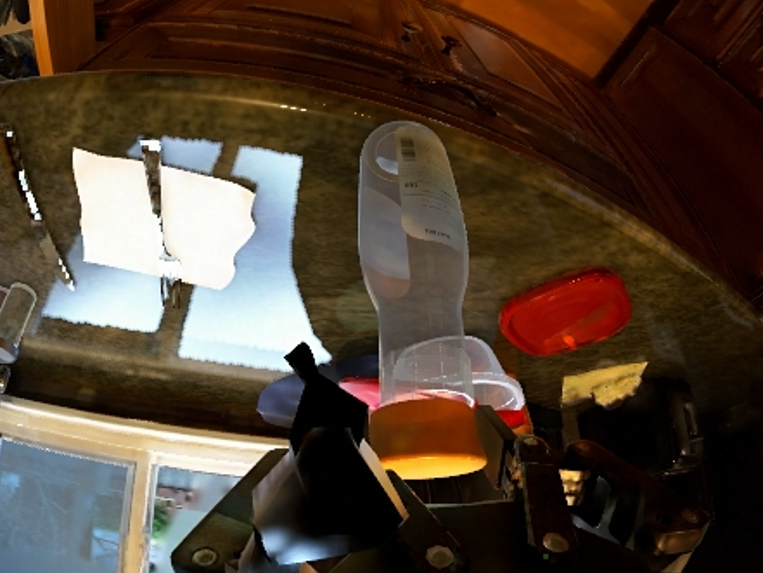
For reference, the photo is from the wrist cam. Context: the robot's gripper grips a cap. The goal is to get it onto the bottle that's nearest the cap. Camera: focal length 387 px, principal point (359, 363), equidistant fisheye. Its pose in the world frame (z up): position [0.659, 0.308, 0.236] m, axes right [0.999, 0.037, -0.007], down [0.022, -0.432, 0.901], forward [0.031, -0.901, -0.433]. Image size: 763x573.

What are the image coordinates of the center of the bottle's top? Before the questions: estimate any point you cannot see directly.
(427, 407)
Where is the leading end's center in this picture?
(421, 416)
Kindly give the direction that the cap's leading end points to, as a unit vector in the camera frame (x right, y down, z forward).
[0.00, -0.90, 0.43]
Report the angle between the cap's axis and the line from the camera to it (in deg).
72.6°
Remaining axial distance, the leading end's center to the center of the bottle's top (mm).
2.9 mm
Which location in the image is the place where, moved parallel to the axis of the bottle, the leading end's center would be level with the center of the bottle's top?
(421, 409)
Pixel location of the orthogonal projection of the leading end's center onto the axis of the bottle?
(427, 413)
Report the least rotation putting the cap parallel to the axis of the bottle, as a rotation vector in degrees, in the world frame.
[0, -1, 0]
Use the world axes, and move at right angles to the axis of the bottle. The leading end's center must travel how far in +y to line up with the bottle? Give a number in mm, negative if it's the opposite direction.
3.5
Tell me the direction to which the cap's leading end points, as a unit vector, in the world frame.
[-0.01, 0.00, -1.00]
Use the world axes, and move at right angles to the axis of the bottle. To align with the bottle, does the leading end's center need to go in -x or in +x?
+x
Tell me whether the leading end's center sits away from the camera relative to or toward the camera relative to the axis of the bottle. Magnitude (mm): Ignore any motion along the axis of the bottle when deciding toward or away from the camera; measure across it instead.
Hard to tell from this view: somewhere between 0.0 mm and 10.0 mm away. A closer look or another angle would help.
